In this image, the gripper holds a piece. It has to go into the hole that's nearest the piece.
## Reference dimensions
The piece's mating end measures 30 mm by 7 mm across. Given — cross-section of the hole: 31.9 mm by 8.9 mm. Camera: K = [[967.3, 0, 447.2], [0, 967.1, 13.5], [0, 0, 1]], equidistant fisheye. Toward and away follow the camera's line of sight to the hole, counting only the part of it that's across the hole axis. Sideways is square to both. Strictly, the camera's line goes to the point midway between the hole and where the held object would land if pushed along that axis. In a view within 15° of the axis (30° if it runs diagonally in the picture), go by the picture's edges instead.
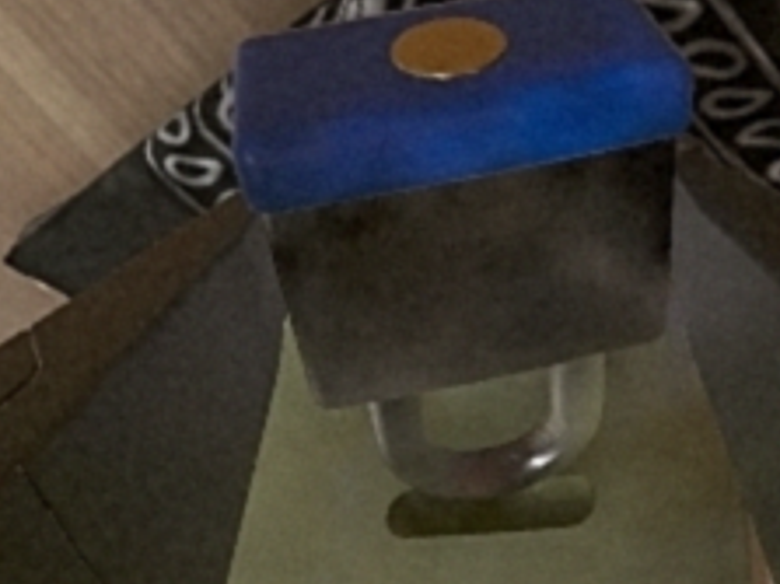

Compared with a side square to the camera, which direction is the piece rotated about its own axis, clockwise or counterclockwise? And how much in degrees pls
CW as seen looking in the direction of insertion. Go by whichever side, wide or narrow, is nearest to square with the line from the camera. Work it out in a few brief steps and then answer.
Across its leading end, its midline runs from (451, 495) to (541, 475)
Square to the camera, that would run from (451, 490) to (542, 480)
So it's rolled about 8° counterclockwise
=> 8° counterclockwise
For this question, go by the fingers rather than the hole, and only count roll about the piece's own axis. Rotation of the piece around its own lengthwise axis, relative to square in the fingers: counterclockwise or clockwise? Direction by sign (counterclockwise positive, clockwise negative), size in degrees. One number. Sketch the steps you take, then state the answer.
Across its leading end, its midline runs from (451, 495) to (541, 475)
Square in the fingers, that would run from (451, 488) to (543, 481)
So it's rolled about 10° counterclockwise
=> 10
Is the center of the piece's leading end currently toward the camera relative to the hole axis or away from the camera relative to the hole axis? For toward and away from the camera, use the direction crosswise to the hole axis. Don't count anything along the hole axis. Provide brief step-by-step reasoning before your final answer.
Leading end at (497, 485), hole at (488, 508)
Gap along the axis ≈ 5.7 mm
Pushed straight in, it lands at (508, 505)
Its miss has a component of 7.4 px toward the camera
Scale that way ≈ 5.43 px/mm
Offset = 7.4 / 5.43 = 1.4 mm
=> Toward
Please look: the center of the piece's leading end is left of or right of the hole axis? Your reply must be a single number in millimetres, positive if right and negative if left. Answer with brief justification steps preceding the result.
Leading end at (497, 485), hole at (488, 508)
Gap along the axis ≈ 5.7 mm
Pushed straight in, it lands at (508, 505)
Its miss has a component of 19.0 px right
Scale that way ≈ 6.94 px/mm
Offset = 19.0 / 6.94 = 2.7 mm
=> 2.7
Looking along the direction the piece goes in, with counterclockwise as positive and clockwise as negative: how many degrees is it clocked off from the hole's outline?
18°
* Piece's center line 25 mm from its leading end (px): (484, 371)
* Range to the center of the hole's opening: 14.5 cm
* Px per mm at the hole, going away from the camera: 5.4
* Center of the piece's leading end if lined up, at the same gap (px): (476, 488)
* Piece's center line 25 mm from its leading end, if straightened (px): (437, 378)
